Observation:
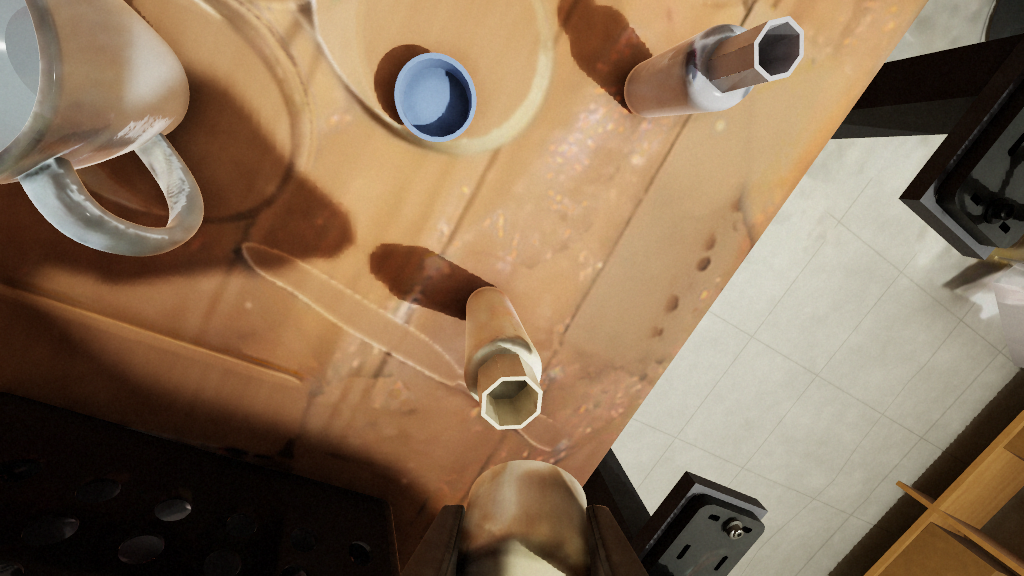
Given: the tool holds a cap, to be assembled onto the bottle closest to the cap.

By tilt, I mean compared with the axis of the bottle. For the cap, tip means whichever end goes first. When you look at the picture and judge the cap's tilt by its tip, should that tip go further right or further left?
The tip should go further left.
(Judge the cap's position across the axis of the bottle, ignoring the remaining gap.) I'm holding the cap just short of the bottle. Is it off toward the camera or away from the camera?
It's off toward the camera.
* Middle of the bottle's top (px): [511, 403]
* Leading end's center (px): [527, 500]
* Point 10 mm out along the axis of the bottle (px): [517, 421]
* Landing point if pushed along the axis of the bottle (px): [501, 395]
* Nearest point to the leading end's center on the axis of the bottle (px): [542, 509]
